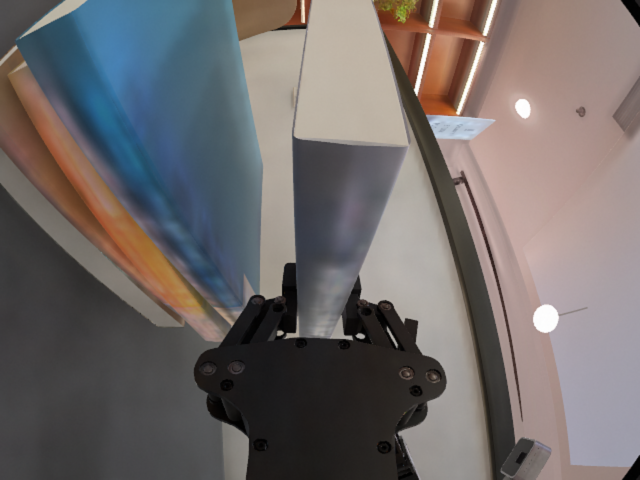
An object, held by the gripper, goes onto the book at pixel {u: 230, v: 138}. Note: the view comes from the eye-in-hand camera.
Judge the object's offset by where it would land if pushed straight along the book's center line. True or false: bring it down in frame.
False
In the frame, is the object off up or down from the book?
down
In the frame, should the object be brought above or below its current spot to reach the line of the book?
Above
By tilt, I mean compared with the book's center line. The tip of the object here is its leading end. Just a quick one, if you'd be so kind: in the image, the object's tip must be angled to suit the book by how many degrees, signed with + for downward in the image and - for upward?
+6.3°
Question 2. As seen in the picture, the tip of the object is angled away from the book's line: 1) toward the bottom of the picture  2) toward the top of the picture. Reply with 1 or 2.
2
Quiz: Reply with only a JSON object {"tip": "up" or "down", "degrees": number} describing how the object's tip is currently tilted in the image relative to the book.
{"tip": "up", "degrees": 6.3}
